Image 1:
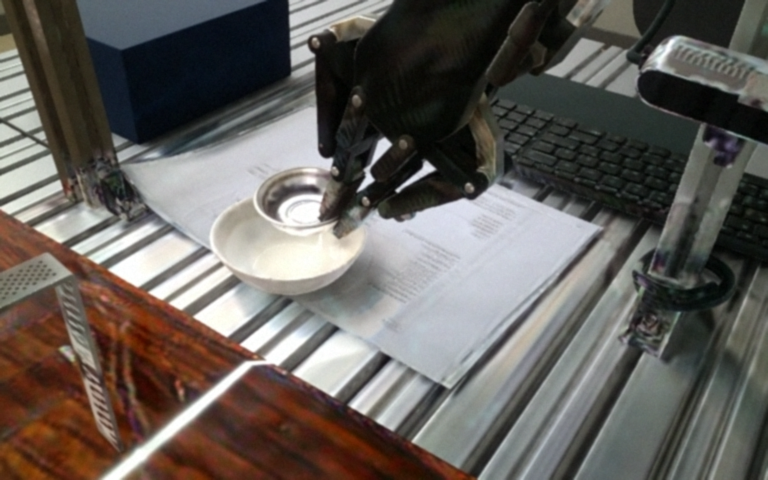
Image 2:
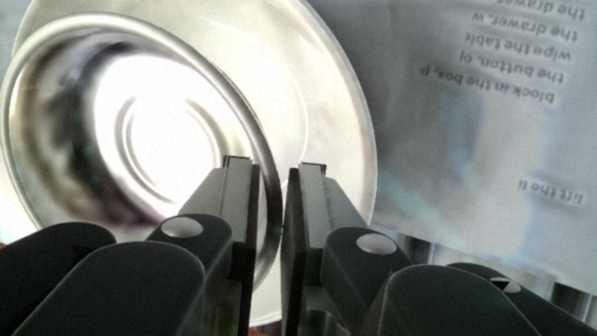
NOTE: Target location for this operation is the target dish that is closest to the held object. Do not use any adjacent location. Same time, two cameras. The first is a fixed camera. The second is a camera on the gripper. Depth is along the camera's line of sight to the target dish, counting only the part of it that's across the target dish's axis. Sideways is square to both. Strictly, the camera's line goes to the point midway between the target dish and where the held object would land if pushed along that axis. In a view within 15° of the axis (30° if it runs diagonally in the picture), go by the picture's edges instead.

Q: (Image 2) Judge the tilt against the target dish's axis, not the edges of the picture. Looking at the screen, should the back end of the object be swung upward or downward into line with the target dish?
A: upward
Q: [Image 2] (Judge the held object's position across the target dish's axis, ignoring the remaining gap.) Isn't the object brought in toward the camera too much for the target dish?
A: Yes
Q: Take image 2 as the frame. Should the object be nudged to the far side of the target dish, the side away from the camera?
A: Yes
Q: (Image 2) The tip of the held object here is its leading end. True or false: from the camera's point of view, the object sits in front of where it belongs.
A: True
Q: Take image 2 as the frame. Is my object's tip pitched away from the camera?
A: No.
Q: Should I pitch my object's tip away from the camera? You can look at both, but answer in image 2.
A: Yes.
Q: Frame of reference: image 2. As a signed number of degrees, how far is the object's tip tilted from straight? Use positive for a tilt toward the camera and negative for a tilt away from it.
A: +2.6°
